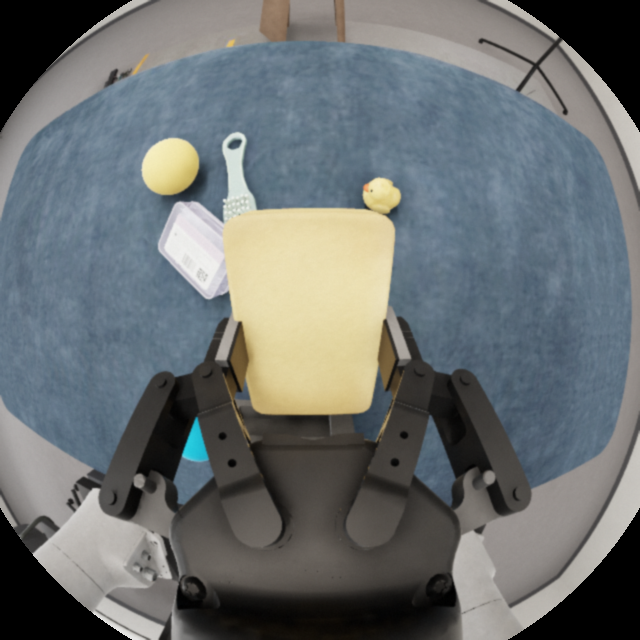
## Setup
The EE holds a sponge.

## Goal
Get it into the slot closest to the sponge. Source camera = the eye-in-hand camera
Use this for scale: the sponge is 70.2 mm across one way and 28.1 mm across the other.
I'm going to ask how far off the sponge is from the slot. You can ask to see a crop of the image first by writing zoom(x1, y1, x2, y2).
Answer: zoom(150, 150, 520, 520)
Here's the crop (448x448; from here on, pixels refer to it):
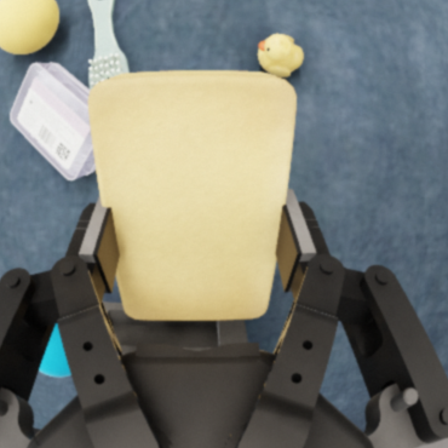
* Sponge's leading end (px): [195, 302]
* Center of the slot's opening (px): [159, 328]
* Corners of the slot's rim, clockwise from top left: [108, 309], [217, 311], [220, 347], [97, 343]
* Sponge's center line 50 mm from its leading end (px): [194, 220]
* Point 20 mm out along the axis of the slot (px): [156, 305]
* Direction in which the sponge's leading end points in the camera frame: [0.00, 0.88, 0.48]
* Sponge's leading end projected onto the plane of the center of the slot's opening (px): [196, 338]
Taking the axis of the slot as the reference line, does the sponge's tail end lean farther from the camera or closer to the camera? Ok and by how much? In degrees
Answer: Closer, 3°
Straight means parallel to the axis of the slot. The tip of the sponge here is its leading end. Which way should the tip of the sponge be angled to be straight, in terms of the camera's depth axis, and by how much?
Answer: Toward the camera, 3°
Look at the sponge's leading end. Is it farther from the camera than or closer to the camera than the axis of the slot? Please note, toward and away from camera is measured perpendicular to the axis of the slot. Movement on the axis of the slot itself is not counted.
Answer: Closer
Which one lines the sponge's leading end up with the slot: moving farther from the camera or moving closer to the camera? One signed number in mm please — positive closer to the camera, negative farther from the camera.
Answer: -10.6
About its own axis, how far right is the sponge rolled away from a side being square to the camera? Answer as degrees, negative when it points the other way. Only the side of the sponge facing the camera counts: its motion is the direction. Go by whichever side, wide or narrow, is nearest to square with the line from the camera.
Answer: -1
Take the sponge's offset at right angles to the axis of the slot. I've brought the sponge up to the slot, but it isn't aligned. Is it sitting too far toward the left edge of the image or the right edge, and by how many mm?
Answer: The right edge, 21.5 mm
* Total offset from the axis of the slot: 24.0 mm
